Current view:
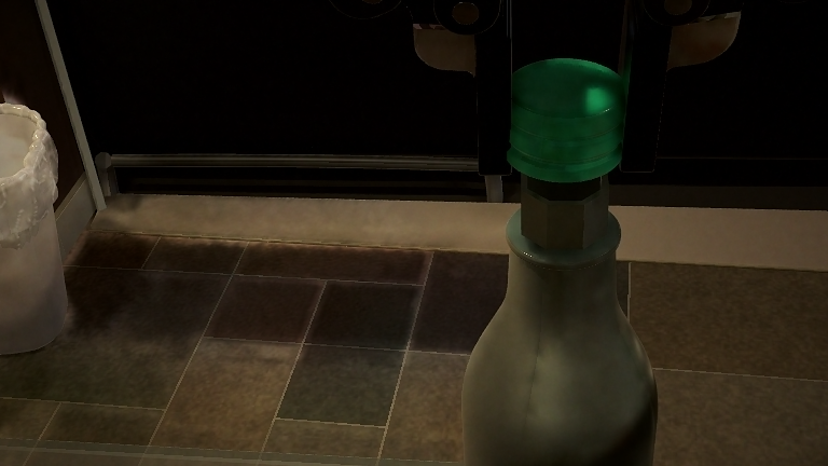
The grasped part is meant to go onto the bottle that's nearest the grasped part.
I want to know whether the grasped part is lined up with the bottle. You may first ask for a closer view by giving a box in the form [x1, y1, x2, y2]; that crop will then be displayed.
[450, 80, 640, 270]
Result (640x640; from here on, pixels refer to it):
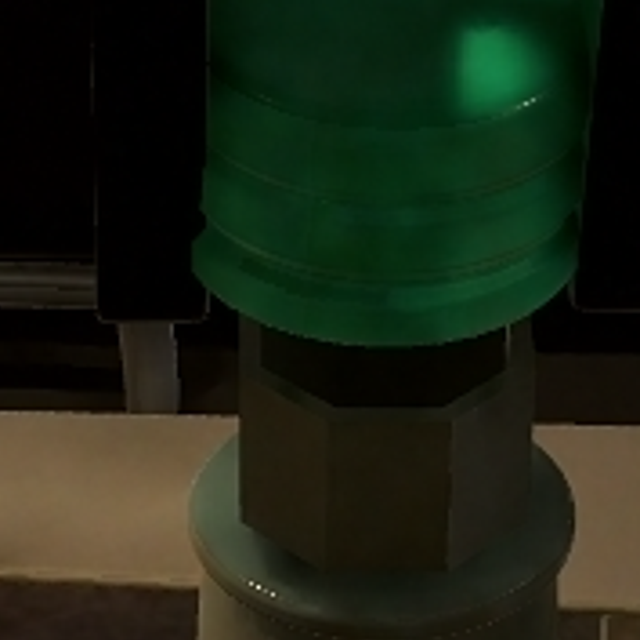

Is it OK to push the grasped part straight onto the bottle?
No. Shift the grasped part 1.7 mm away from the camera. Then guide it straight on.

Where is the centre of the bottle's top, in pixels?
[384, 337]

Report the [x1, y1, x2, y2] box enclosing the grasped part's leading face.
[177, 131, 583, 350]

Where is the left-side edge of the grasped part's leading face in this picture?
[176, 229]

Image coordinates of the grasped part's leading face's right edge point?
[583, 242]

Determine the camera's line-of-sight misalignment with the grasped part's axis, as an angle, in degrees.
57

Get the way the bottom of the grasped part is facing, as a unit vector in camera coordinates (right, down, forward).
[0.04, 0.80, 0.60]

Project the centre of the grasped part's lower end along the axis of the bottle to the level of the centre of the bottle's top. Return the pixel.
[375, 352]

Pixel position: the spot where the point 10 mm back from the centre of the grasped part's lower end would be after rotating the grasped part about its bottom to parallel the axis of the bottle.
[381, 96]
